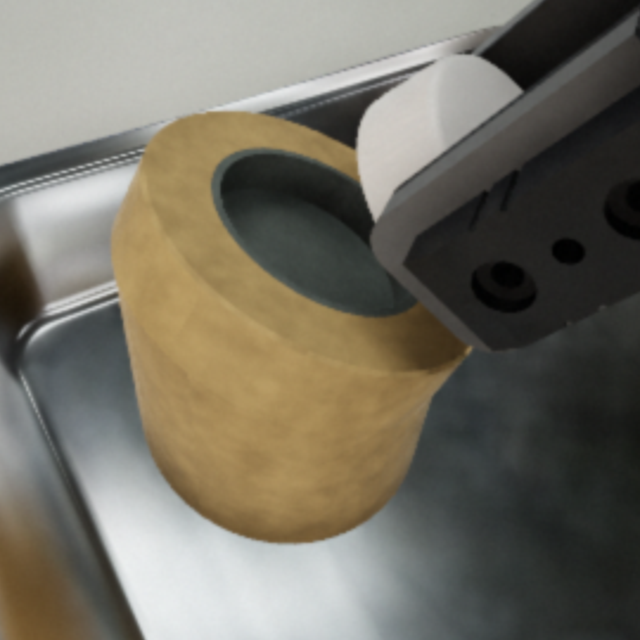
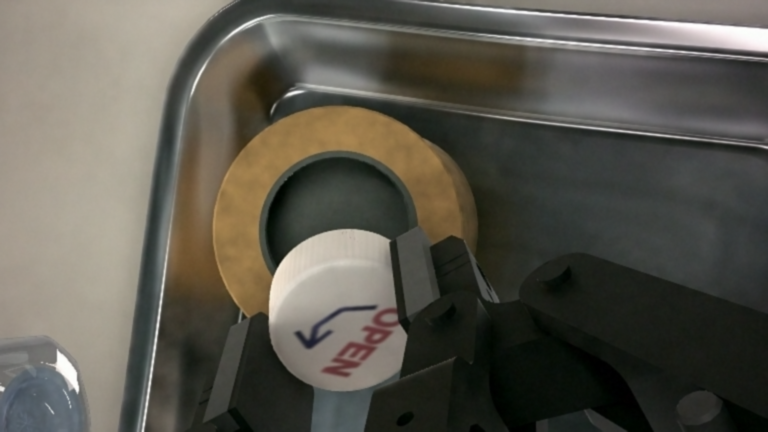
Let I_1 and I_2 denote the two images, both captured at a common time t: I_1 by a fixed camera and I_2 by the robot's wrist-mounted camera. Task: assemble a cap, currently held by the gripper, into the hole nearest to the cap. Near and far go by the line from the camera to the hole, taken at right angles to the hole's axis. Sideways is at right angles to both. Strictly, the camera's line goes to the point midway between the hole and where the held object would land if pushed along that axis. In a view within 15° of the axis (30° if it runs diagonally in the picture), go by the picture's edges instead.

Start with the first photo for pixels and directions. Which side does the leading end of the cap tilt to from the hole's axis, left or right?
Left
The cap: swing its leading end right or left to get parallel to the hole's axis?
Right
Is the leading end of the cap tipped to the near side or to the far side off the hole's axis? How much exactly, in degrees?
Far side, 9.8°
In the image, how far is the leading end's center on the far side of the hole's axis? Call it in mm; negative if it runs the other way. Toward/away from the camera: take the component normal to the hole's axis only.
-5
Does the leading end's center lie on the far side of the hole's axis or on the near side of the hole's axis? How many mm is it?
Near side, 5 mm
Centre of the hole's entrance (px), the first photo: [324, 226]
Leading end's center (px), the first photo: [440, 201]
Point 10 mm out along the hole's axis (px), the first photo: [355, 176]
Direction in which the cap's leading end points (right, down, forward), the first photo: [-0.68, 0.36, 0.64]
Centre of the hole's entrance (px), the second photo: [339, 231]
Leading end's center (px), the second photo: [345, 296]
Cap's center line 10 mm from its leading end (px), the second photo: [348, 323]
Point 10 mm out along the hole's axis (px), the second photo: [340, 234]
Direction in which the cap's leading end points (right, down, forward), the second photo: [-0.09, -0.45, 0.89]
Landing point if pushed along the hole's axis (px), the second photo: [343, 286]
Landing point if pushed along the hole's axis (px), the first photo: [380, 284]
